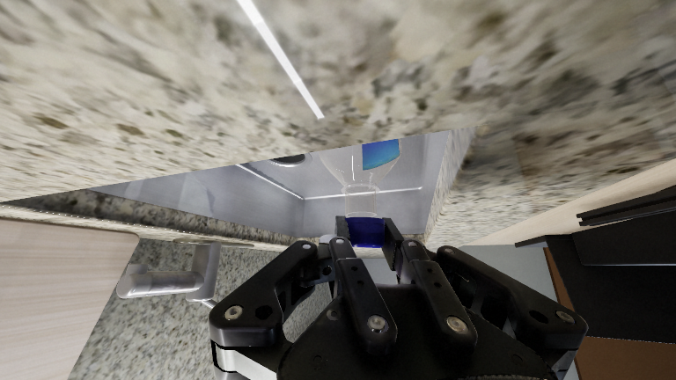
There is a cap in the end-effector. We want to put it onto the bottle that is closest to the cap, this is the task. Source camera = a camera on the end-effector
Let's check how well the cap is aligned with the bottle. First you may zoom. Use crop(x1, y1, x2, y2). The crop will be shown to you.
crop(330, 180, 430, 280)
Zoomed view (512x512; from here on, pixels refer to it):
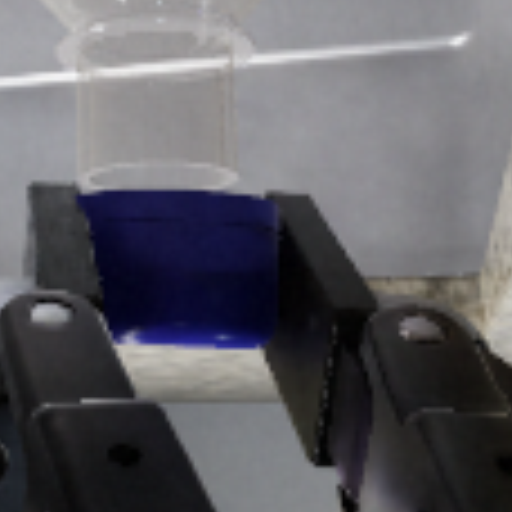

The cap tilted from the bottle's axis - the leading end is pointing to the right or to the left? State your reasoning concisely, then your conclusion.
Leading end at (173, 201)
10 mm back along its center line: (172, 273)
If it were straight, that would be at (175, 272)
The difference has a component of 2.7 px to the left
At about 7.09 px/mm, that's 2.7 / 7.09 = 0.4 mm
Its back end leans asin(0.4 / 10) = 2° that way, so its leading end points to the right
=> right

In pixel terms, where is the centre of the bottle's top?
(157, 179)

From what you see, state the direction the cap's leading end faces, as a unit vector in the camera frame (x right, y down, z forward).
[0.04, -0.97, 0.24]

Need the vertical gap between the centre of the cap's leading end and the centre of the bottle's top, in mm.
6.2 mm

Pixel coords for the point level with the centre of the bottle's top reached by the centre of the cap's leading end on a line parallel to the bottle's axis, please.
(172, 159)

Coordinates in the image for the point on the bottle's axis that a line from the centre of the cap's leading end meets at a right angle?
(158, 218)
